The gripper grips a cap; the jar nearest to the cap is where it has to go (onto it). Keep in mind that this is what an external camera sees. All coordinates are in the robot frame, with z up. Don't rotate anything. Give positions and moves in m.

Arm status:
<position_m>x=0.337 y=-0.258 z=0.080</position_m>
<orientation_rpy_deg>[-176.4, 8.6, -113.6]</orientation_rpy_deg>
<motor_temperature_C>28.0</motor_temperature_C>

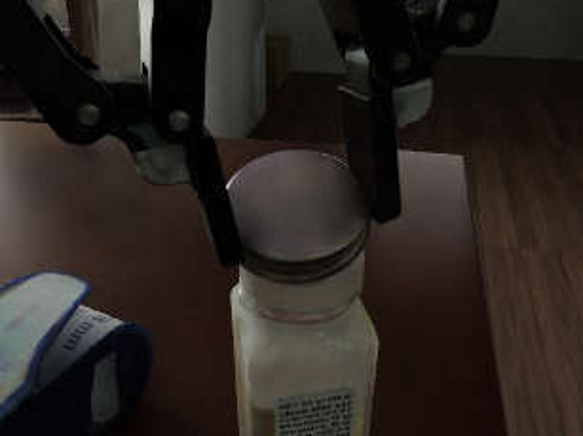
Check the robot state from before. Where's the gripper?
x=0.337 y=-0.258 z=0.080

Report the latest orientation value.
[-176.4, 8.6, -113.6]

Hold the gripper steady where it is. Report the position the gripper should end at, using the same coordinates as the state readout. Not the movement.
x=0.337 y=-0.258 z=0.080

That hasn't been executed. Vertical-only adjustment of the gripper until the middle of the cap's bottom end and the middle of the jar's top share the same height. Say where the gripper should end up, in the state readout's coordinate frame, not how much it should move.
x=0.337 y=-0.258 z=0.071
